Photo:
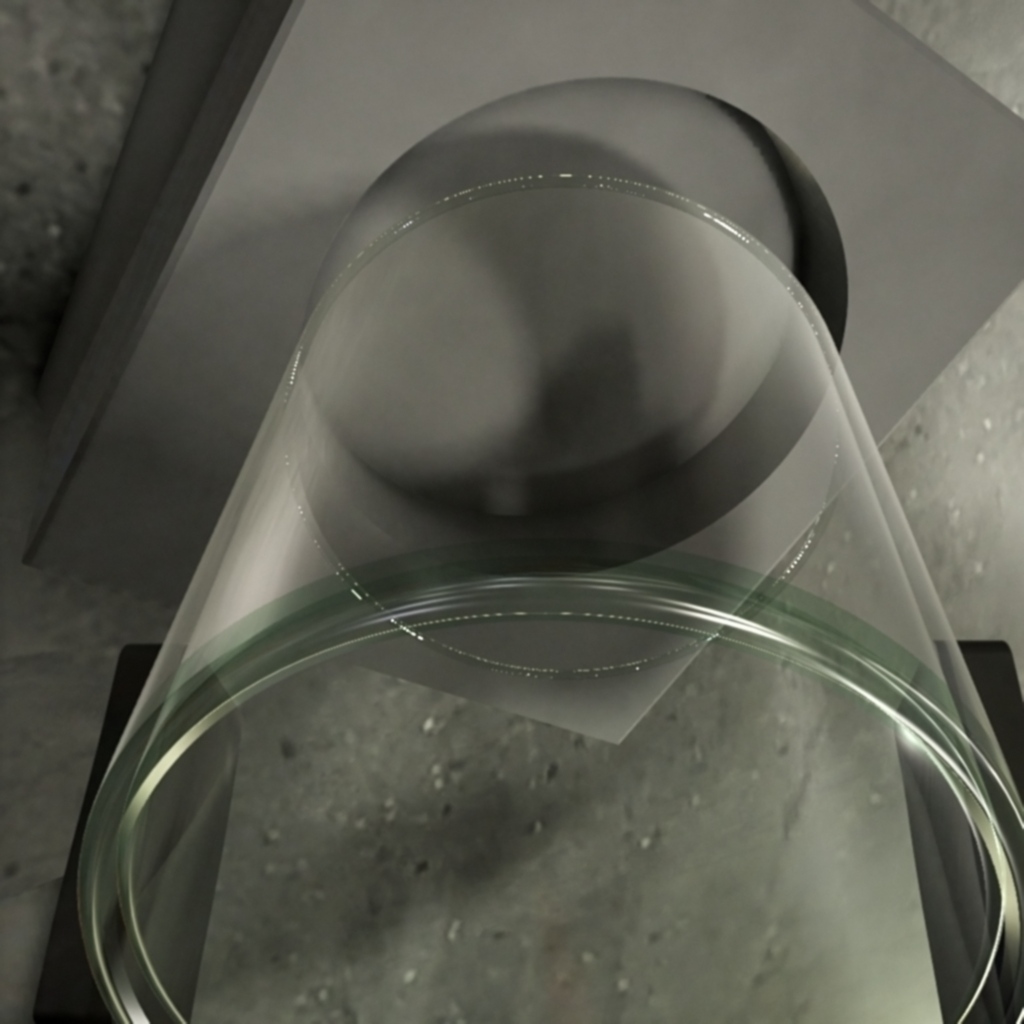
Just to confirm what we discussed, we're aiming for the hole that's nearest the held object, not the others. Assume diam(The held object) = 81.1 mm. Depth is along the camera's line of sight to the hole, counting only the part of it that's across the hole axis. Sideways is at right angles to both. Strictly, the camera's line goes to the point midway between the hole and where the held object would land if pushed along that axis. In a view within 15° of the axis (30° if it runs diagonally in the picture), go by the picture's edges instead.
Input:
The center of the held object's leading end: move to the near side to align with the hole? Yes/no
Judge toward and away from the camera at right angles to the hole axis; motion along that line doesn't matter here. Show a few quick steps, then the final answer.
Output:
Leading end at (562, 452), hole at (580, 363)
Gap along the axis ≈ 13.7 mm
Pushed straight in, it lands at (542, 403)
Its miss has a component of 21.3 px to the far side
Scale that way ≈ 5.45 px/mm
Offset = 21.3 / 5.45 = 3.9 mm
=> Yes
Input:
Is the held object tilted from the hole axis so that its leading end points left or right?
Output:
Right
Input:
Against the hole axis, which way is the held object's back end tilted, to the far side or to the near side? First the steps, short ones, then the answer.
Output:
Leading end at (562, 452)
50 mm back along its center line: (557, 665)
If it were straight, that would be at (662, 701)
The difference has a component of 62.0 px to the near side
At about 6.18 px/mm, that's 62.0 / 6.18 = 10.0 mm
Its back end leans asin(10.0 / 50) = 12° that way, so its leading end points to the far side
=> Near side
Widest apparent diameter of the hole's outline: 568 px
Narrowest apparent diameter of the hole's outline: 477 px
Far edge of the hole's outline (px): (659, 552)
